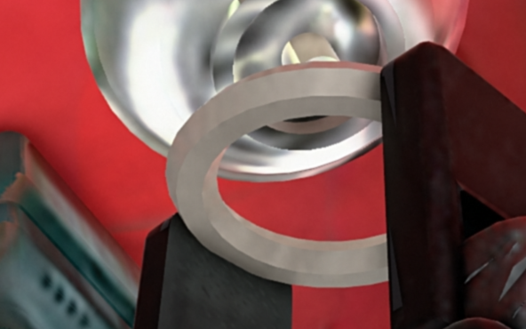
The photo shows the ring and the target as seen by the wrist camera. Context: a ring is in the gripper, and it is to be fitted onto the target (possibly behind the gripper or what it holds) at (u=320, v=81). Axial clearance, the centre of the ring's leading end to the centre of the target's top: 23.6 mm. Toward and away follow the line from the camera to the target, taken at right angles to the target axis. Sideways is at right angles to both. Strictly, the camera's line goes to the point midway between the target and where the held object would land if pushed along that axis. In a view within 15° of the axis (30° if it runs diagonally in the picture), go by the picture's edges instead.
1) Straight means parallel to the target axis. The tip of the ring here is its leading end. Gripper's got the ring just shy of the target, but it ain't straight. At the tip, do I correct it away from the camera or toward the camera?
Away
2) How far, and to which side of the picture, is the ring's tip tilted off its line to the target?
20° to the right
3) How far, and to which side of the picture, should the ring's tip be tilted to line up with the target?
20° to the left
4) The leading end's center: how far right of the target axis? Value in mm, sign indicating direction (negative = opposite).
-4
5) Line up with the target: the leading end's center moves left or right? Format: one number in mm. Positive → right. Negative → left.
4
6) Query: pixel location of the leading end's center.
[330, 168]
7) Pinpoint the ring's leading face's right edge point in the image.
[482, 135]
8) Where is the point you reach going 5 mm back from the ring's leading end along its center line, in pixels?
[330, 198]
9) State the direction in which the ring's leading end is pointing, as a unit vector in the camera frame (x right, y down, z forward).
[0.00, -0.76, 0.64]
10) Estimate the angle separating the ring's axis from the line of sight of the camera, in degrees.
50 degrees
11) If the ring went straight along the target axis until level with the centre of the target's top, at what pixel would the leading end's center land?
[290, 86]
